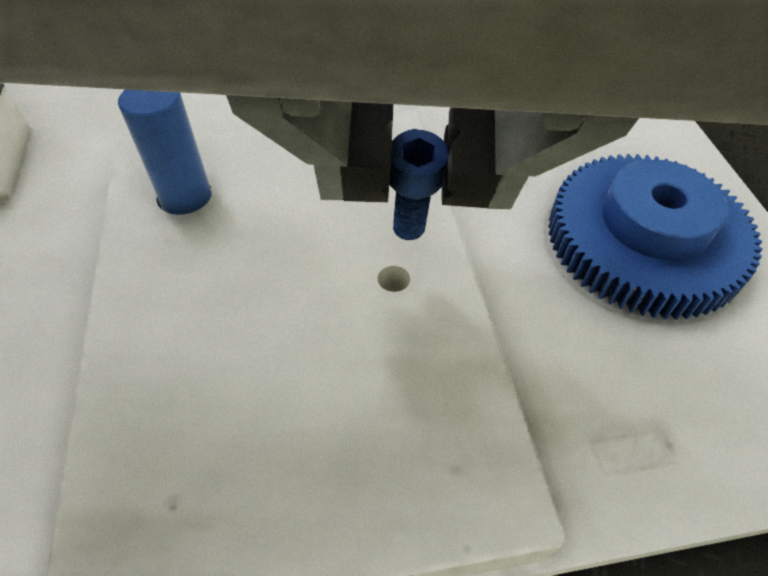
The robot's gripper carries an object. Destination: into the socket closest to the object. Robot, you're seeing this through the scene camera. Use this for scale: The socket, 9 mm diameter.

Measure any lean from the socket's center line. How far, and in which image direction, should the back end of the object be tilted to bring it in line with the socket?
2° to the left
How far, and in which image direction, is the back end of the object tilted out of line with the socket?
2° to the right
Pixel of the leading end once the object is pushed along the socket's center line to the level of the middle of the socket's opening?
(405,278)
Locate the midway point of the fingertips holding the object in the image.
(415,178)
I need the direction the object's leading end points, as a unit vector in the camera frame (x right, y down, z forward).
[-0.03, 0.46, 0.89]
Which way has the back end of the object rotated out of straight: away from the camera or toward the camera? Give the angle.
Toward the camera, 9°
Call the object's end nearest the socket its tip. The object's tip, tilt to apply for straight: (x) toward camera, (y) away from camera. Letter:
x
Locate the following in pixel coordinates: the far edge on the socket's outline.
(394,265)
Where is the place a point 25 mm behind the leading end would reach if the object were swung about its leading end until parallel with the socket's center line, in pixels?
(414,147)
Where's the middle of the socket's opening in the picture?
(393,278)
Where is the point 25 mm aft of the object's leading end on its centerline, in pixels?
(417,161)
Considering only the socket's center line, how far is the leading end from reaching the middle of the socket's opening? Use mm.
21.0 mm
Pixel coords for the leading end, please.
(409,227)
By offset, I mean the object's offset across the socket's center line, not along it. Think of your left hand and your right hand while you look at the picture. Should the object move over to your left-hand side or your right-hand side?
It should move over to the left-hand side.
